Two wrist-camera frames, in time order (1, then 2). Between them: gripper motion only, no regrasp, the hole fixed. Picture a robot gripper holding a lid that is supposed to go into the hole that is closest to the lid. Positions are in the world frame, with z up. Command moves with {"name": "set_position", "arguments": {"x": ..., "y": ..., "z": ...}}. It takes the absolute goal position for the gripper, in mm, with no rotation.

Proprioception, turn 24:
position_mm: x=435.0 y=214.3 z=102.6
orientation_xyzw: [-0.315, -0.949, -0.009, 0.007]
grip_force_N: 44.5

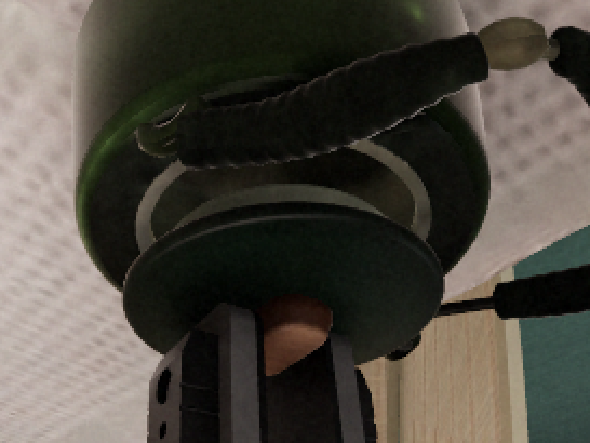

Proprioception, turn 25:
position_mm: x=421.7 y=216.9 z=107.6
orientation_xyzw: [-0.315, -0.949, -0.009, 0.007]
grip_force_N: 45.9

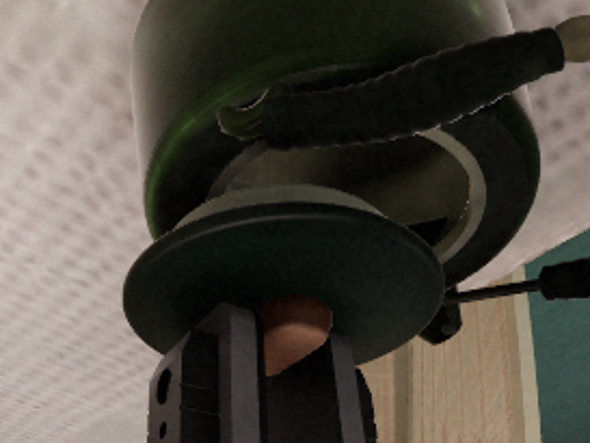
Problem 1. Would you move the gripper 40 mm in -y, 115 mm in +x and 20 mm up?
{"name": "set_position", "arguments": {"x": 536.7, "y": 176.9, "z": 127.6}}
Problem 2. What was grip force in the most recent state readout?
45.9 N
